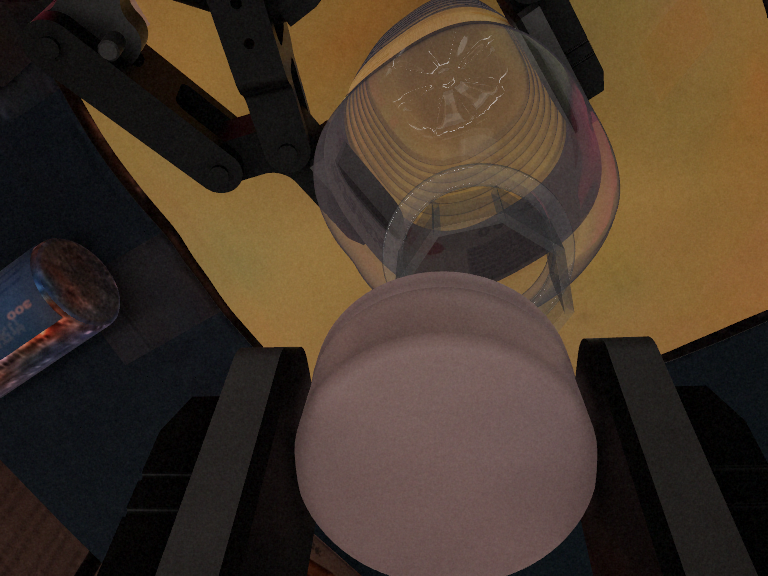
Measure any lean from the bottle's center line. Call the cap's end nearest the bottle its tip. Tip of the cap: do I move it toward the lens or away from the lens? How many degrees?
Toward the lens, 1.7°
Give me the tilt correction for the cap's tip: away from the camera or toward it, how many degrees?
Toward the camera, 1.7°
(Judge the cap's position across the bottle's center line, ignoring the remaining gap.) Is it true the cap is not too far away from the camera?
No
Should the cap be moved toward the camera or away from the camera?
toward the camera
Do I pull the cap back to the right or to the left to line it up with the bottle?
right
